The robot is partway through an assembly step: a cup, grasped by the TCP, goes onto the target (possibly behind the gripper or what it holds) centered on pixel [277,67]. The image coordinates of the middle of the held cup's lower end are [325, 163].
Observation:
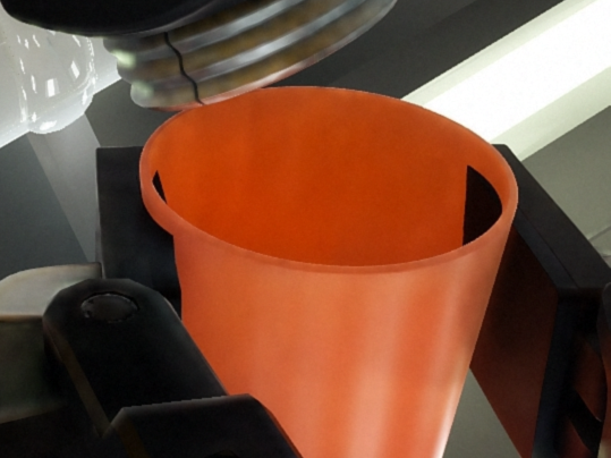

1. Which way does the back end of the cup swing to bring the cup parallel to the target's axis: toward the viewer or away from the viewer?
toward
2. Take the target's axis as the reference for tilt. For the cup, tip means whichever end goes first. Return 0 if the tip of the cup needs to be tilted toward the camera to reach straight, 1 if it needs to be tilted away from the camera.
1
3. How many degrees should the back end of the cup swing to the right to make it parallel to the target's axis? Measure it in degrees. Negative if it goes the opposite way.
25
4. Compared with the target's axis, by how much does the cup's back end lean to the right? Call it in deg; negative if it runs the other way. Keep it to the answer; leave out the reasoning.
-25
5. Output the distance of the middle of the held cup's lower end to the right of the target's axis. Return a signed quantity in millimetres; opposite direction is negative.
0.6
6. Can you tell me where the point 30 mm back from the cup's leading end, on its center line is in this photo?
[306, 383]
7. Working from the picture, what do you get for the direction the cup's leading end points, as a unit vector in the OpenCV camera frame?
[-0.03, -0.88, -0.48]
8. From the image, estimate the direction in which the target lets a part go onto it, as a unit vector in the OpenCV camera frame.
[-0.43, -0.87, -0.22]
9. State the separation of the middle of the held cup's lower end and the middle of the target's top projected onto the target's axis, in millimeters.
12.1 mm
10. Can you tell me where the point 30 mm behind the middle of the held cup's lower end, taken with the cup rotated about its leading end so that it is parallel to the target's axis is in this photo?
[427, 394]
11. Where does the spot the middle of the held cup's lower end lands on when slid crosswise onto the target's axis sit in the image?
[320, 166]
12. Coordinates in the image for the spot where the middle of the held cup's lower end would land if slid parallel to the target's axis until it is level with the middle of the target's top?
[281, 65]
